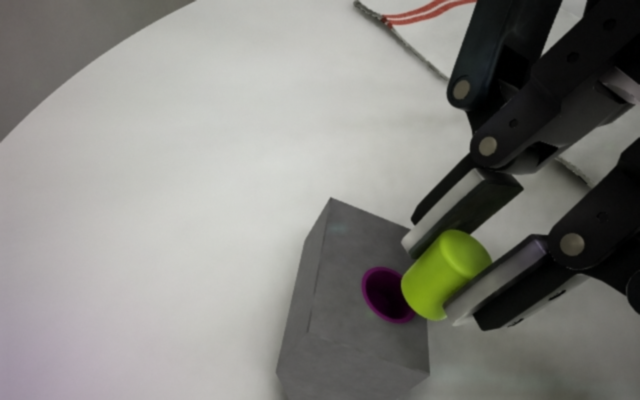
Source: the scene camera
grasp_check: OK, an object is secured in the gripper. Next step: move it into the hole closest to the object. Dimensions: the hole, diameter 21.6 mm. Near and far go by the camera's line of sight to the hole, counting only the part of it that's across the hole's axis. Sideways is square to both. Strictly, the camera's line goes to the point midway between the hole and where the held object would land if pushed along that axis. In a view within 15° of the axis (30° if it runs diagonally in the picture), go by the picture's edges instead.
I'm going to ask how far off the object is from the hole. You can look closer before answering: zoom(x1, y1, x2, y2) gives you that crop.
zoom(290, 170, 520, 400)
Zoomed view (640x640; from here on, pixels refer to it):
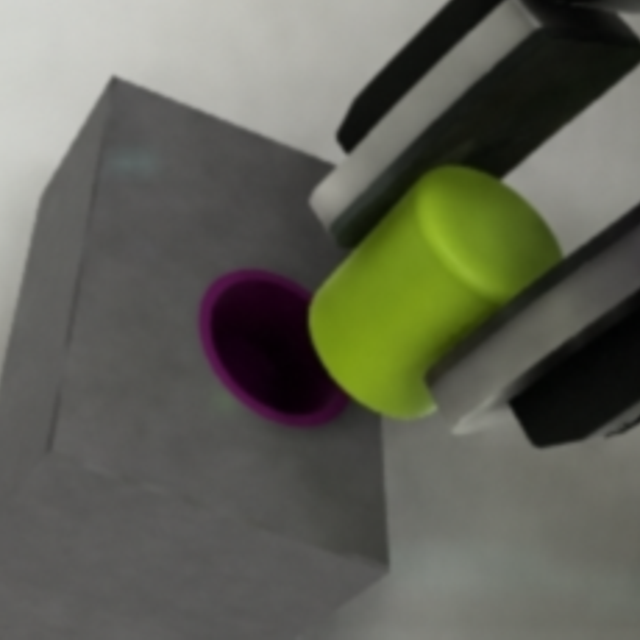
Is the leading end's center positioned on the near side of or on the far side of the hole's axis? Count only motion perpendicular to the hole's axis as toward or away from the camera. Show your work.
Leading end at (377, 347), hole at (277, 344)
Gap along the axis ≈ 19.9 mm
Pushed straight in, it lands at (297, 422)
Its miss has a component of 40.4 px to the near side
Scale that way ≈ 5.27 px/mm
Offset = 40.4 / 5.27 = 7.7 mm
Answer: near side
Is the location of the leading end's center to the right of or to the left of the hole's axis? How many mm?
right, 9.1 mm
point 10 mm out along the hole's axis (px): (313, 306)
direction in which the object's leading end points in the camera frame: [-0.39, 0.66, 0.65]
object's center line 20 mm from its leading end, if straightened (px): (472, 256)
